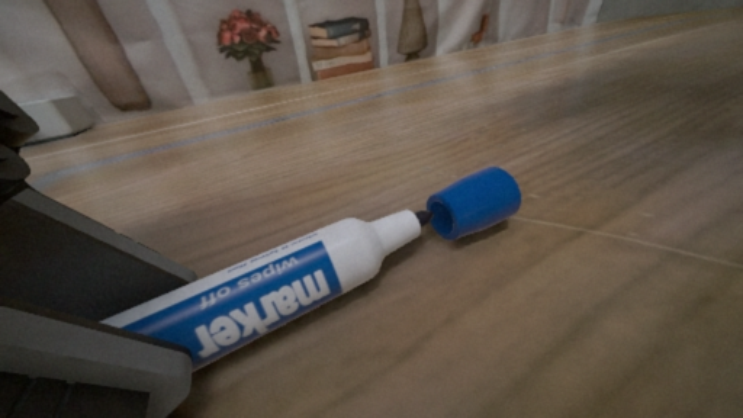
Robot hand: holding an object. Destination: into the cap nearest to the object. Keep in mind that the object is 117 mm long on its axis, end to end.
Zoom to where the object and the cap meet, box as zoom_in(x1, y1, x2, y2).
zoom_in(330, 140, 480, 290)
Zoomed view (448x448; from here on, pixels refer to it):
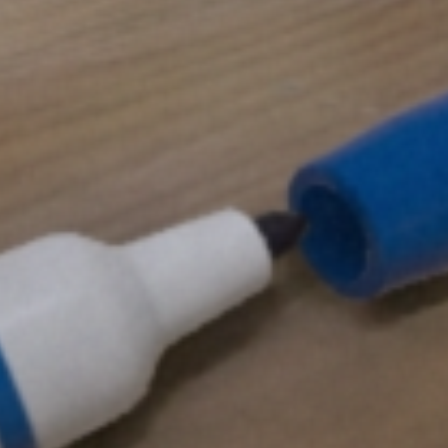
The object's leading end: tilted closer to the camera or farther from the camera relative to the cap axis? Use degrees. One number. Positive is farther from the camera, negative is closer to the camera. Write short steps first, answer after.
If it were straight, the object would be seen about 60° from end-on
It's seen about 59° from end-on
Its rear end leans 60 - 59 = 1° closer to the camera, so its leading end points farther from the camera
=> +1
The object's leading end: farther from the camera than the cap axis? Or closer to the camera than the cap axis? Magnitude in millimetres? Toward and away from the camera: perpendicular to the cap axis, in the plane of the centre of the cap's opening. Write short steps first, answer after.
Leading end at (311, 218), cap at (330, 233)
Gap along the axis ≈ 0.0 mm
Pushed straight in, it lands at (311, 218)
Its miss has a component of 10.3 px farther from the camera
Scale that way ≈ 4.97 px/mm
Offset = 10.3 / 4.97 = 2.1 mm
=> 2.1 mm farther
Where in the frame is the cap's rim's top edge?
(308, 186)
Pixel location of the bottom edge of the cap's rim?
(353, 280)
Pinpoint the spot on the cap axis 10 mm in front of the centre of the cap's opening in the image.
(250, 269)
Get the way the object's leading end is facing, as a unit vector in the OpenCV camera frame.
[0.87, -0.37, 0.32]
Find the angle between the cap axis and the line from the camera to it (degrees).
59
